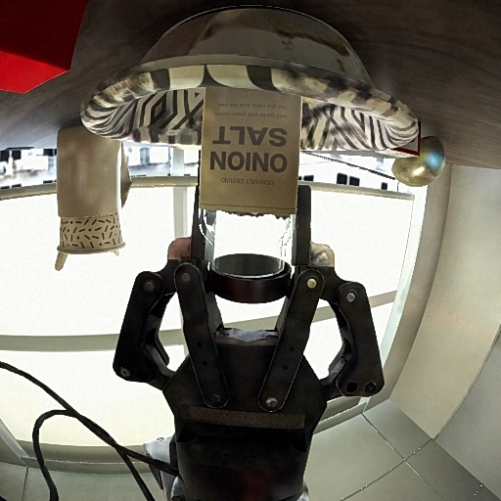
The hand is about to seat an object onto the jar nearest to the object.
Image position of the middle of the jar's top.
(246, 263)

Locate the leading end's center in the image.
(250, 264)

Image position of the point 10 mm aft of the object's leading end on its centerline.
(249, 282)

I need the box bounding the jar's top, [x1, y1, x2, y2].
[208, 252, 284, 277]

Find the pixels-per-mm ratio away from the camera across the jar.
0.6

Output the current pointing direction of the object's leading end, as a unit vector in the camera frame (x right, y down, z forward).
[0.05, -0.96, -0.27]

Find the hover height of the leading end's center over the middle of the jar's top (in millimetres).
2.4 mm

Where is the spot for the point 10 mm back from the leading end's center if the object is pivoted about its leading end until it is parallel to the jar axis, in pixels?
(249, 282)

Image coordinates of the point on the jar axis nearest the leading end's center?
(246, 268)

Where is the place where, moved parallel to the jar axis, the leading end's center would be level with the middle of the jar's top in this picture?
(250, 260)

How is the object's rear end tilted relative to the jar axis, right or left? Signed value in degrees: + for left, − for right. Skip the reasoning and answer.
0

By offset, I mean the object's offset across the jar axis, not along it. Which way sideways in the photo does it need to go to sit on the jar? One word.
left

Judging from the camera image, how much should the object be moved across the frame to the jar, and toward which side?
2.1 mm toward the left

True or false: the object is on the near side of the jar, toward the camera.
False

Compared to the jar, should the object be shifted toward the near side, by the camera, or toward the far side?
Toward the near side, 5.4 mm.

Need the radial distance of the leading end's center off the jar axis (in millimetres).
5.8 mm
